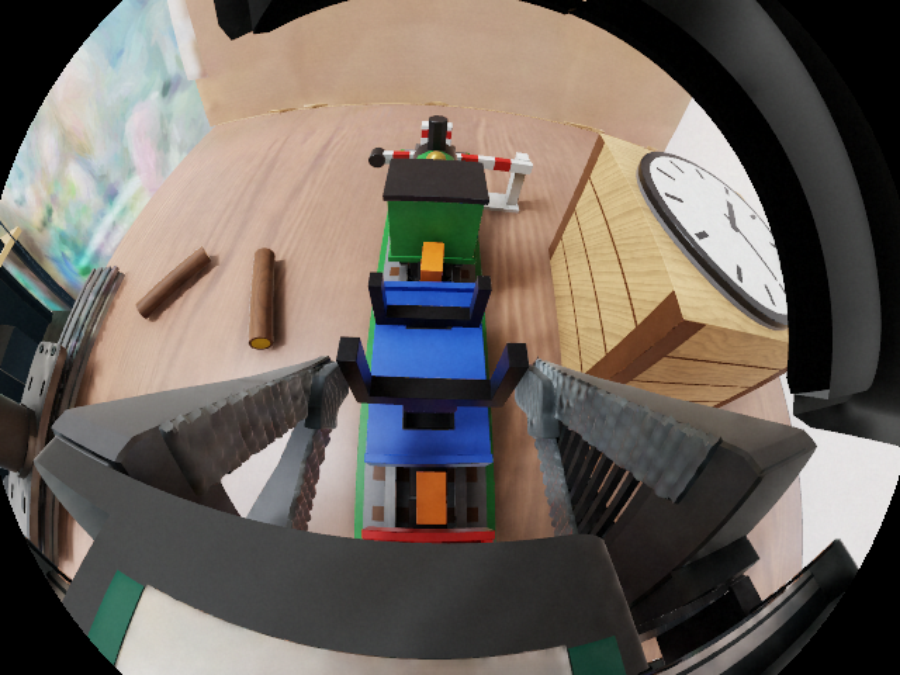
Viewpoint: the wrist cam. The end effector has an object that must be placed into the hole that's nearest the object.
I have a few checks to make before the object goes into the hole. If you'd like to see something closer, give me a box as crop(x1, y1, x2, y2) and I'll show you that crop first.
crop(340, 300, 490, 450)
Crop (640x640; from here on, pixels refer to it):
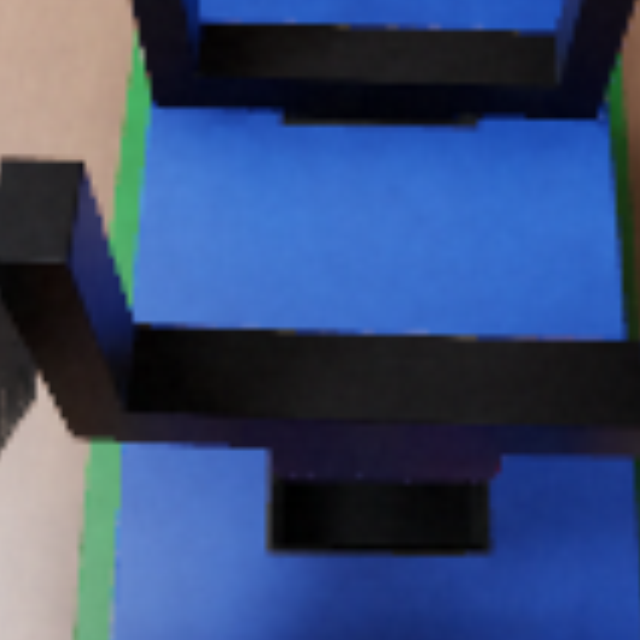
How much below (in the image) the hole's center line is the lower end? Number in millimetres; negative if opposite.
0.1
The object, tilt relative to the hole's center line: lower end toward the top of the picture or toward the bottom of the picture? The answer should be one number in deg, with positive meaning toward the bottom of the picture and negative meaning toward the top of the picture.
3.6
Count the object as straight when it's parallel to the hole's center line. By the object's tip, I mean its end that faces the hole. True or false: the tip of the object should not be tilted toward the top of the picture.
False
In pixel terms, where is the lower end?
[384, 446]
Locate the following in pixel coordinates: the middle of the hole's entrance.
[379, 501]
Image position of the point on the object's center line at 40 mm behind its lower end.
[398, 243]
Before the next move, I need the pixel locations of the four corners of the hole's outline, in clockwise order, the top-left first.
[277, 456], [479, 458], [481, 545], [276, 543]
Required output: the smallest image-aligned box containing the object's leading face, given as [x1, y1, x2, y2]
[277, 405, 490, 486]
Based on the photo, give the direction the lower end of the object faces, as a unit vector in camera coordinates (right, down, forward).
[-0.08, 0.52, 0.85]
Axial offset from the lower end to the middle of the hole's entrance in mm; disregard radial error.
Can't tell exactly from nearly end-on: about 20 to 36 mm. A side view would help.
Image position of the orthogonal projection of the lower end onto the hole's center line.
[384, 445]
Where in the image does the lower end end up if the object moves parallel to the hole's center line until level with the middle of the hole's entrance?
[378, 502]
